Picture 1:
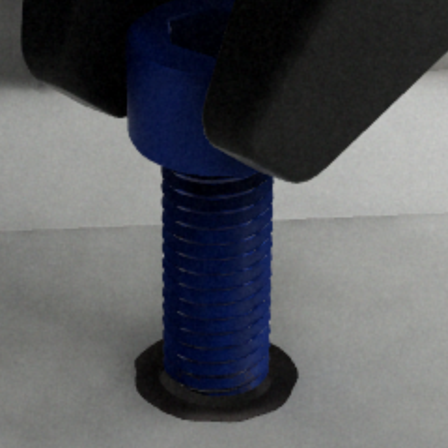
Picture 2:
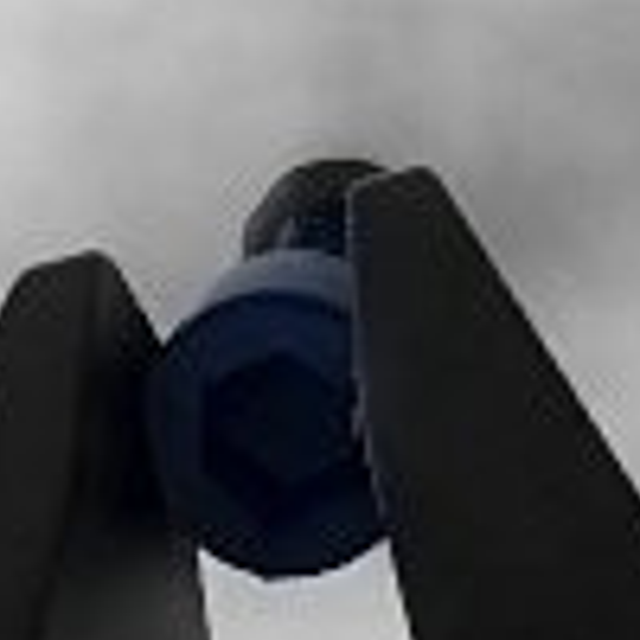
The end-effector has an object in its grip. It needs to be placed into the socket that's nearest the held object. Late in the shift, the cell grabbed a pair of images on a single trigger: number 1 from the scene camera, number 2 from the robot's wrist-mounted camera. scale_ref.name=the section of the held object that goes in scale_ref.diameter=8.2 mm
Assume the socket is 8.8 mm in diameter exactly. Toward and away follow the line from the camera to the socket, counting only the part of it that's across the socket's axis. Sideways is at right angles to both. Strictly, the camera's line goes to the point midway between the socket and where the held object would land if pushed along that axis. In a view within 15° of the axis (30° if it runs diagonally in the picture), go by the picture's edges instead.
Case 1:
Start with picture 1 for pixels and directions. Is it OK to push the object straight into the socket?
Yes. It's lined up and straight, so slide it straight in.
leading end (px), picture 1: (216, 368)
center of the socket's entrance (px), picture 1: (215, 373)
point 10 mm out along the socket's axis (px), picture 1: (219, 261)
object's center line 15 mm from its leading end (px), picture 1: (217, 198)
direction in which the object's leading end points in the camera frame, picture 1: [0.00, 0.82, 0.57]
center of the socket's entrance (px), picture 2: (346, 269)
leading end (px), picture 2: (350, 274)
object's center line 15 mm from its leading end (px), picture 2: (317, 349)
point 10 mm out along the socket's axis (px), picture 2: (326, 322)
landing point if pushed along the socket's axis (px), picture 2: (350, 272)
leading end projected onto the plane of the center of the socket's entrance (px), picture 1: (216, 371)
